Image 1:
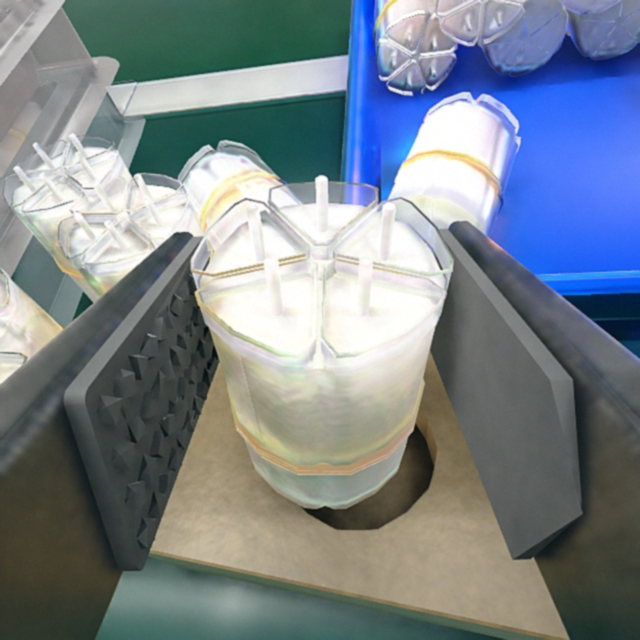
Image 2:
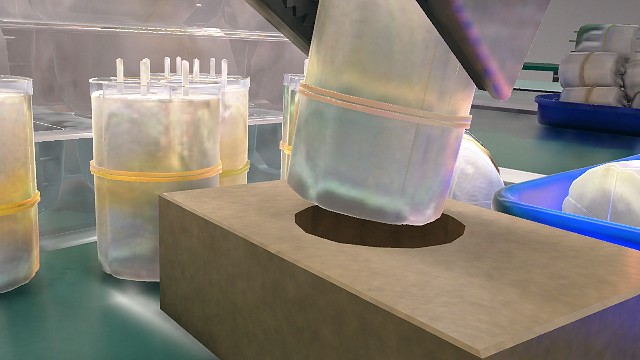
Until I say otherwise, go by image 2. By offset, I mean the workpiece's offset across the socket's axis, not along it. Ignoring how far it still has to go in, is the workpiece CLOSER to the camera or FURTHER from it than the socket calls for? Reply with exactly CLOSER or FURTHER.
FURTHER
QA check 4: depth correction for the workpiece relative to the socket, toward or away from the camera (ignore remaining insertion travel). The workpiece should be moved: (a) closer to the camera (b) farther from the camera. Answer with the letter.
a
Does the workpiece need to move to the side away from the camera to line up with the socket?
No
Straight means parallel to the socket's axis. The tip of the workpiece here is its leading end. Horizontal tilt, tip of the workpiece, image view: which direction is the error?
Left
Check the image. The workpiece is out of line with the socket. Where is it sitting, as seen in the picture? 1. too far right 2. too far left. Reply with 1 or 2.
2
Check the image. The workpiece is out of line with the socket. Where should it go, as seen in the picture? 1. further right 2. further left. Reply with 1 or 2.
1
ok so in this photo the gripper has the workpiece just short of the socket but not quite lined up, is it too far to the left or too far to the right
too far to the left
